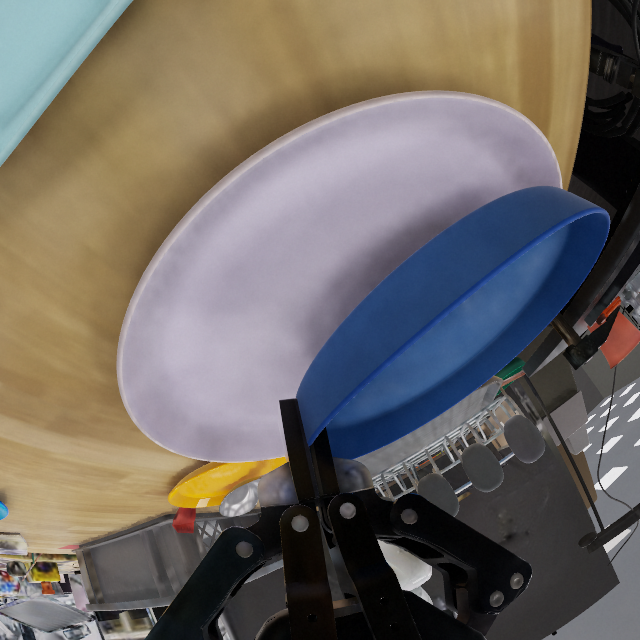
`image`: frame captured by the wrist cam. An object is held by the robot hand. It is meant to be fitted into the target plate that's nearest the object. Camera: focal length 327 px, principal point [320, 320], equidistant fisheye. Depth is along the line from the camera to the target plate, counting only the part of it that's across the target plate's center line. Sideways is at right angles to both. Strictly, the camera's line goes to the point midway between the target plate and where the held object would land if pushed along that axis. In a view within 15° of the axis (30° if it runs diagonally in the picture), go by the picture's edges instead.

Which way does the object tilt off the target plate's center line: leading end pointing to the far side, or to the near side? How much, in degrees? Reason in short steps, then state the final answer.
Leading end at [450, 330]
20 mm back along its center line: [474, 361]
If it were straight, that would be at [474, 361]
The difference has a component of 0.4 px to the far side
At about 0.48 px/mm, that's 0.4 / 0.48 = 0.8 mm
Its rear end leans asin(0.8 / 20) = 2° that way, so its leading end points to the near side
So: 2° to the near side
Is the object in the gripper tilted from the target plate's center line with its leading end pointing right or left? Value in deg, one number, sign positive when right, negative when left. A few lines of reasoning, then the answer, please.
Leading end at [450, 330]
20 mm back along its center line: [474, 361]
If it were straight, that would be at [474, 361]
The difference has a component of 0.6 px right
At about 2.03 px/mm, that's 0.6 / 2.03 = 0.3 mm
Its rear end leans asin(0.3 / 20) = 1° that way, so its leading end points left
So: -1
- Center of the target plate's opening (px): [388, 351]
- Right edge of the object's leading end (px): [563, 234]
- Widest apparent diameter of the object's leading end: 342 px
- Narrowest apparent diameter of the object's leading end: 119 px
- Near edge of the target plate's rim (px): [210, 200]
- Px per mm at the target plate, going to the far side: 0.8
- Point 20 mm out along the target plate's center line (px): [408, 383]
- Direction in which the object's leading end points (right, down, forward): [-0.44, -0.73, 0.52]
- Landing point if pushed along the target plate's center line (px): [441, 318]
